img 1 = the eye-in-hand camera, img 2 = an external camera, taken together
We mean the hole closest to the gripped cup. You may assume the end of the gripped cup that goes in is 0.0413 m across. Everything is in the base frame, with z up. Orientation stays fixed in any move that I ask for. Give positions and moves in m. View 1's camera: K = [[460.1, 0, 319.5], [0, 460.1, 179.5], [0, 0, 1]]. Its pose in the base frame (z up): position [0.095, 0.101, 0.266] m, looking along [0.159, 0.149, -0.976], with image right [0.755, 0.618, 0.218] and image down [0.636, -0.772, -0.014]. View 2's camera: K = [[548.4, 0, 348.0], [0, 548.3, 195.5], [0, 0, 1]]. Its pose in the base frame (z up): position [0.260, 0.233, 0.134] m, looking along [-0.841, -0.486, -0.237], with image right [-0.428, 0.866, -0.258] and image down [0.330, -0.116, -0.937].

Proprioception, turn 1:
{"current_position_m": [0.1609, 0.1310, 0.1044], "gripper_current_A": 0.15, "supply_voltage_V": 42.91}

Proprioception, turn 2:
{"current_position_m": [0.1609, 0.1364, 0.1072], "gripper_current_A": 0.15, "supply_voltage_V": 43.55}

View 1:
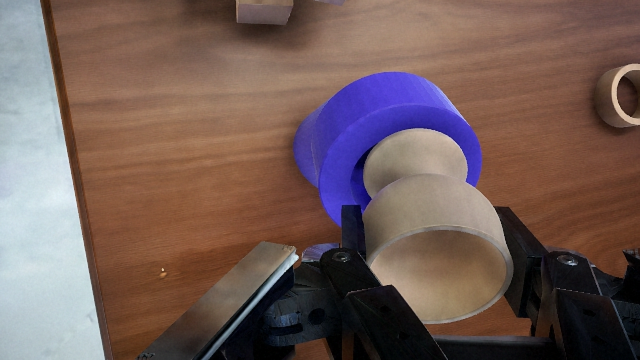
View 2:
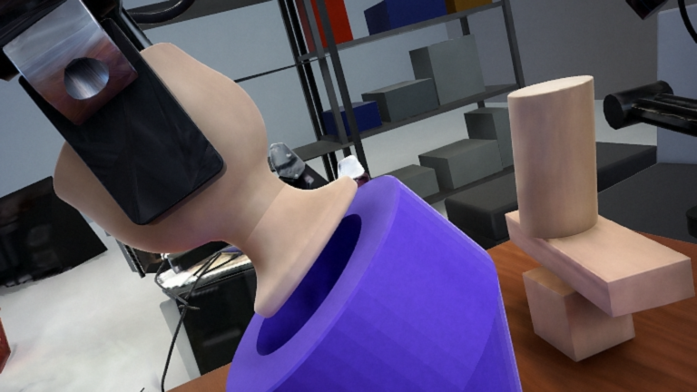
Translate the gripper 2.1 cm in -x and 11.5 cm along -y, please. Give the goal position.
[0.1399, 0.0214, 0.1072]
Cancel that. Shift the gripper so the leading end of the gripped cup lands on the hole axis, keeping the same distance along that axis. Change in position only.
[0.0020, -0.0064, -0.0046]
